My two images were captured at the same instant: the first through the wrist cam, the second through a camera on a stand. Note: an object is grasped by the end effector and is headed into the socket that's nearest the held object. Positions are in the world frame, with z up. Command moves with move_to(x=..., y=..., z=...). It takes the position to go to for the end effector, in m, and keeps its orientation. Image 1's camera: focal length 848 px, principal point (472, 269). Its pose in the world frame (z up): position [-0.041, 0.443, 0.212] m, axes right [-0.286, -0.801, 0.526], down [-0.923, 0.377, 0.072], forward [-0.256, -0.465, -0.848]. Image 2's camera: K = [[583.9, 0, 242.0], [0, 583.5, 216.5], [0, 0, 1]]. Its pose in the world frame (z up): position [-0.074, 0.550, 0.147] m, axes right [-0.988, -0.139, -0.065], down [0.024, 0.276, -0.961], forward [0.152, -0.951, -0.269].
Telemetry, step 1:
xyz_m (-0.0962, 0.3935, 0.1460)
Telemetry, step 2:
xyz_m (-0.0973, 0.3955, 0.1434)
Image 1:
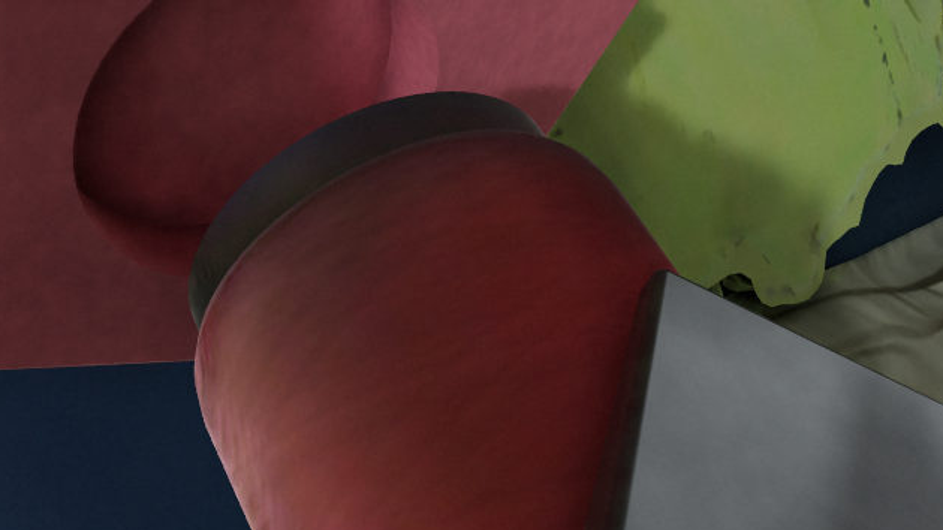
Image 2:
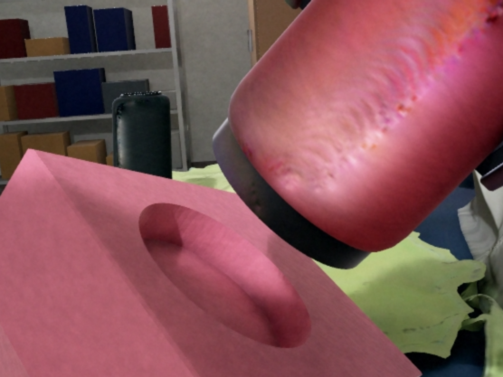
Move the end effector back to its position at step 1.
move_to(x=-0.0962, y=0.3935, z=0.1460)
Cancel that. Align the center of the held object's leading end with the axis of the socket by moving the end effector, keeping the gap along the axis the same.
move_to(x=-0.0968, y=0.3967, z=0.1438)
